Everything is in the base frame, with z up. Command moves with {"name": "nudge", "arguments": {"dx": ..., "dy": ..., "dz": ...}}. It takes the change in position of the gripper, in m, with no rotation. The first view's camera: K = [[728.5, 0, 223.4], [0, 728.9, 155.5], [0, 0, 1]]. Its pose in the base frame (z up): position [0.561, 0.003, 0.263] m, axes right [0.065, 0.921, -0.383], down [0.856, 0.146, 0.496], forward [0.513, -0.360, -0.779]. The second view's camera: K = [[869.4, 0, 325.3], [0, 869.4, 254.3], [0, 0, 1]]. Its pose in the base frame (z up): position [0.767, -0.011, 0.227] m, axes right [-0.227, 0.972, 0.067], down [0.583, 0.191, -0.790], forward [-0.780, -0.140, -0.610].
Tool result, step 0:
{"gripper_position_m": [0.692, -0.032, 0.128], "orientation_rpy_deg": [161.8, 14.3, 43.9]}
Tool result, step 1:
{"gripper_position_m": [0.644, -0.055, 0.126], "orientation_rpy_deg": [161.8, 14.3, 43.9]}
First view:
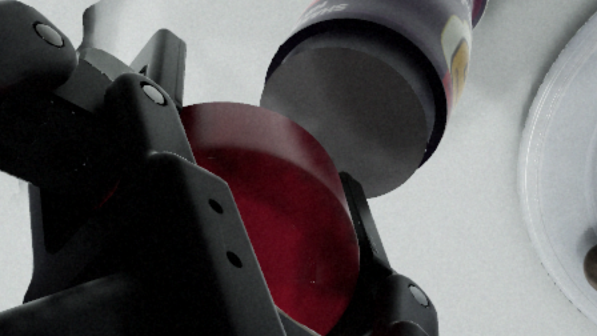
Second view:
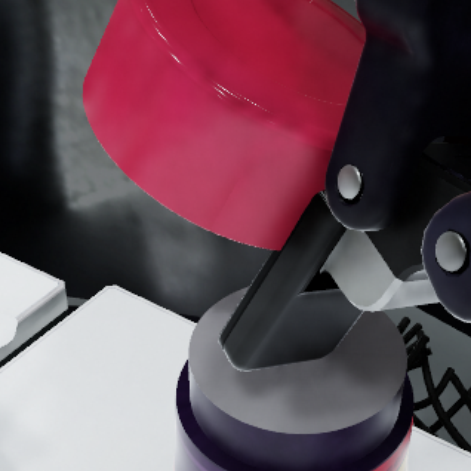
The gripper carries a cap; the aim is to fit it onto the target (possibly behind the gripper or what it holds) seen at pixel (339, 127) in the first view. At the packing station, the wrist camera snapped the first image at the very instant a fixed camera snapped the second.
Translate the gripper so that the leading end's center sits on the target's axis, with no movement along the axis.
{"name": "nudge", "arguments": {"dx": 0.000, "dy": 0.013, "dz": 0.000}}
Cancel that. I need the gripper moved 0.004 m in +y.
{"name": "nudge", "arguments": {"dx": 0.000, "dy": 0.004, "dz": 0.000}}
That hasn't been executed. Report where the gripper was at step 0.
[0.692, -0.032, 0.128]
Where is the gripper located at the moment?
[0.644, -0.055, 0.126]
